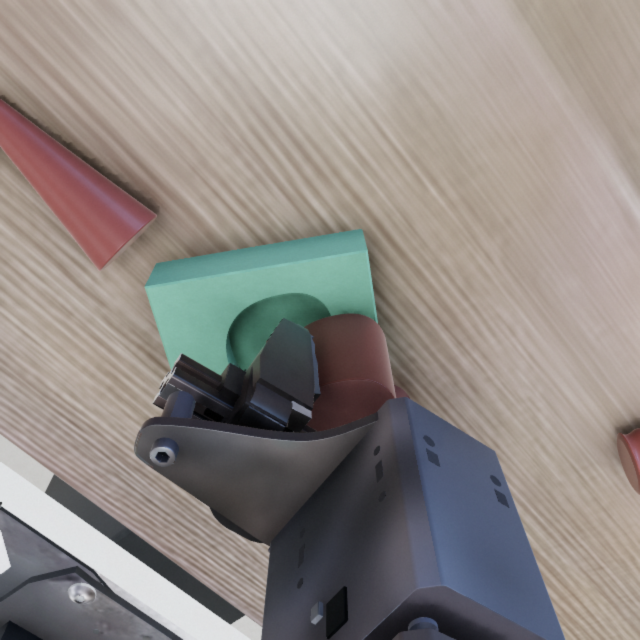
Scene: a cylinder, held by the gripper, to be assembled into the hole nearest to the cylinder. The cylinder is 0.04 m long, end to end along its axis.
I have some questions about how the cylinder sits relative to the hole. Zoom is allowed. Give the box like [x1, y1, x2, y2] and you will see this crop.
[210, 230, 550, 570]
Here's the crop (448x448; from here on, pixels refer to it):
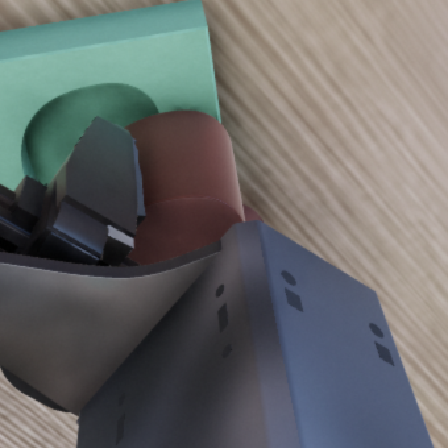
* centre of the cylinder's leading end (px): (165, 177)
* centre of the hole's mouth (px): (93, 156)
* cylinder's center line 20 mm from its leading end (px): (169, 222)
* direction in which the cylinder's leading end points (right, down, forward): [-0.02, -0.45, 0.89]
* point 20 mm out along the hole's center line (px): (91, 199)
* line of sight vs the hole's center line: 30°
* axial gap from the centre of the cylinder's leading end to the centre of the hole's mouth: 1.8 mm
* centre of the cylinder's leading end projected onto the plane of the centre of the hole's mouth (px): (165, 173)
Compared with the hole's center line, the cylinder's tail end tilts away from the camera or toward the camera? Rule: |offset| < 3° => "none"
none
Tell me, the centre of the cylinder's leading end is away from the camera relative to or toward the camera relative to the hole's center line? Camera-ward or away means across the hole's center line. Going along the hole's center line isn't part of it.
away
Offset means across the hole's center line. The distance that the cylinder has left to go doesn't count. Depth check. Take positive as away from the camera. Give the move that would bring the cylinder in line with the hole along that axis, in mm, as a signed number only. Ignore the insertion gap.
-5.6
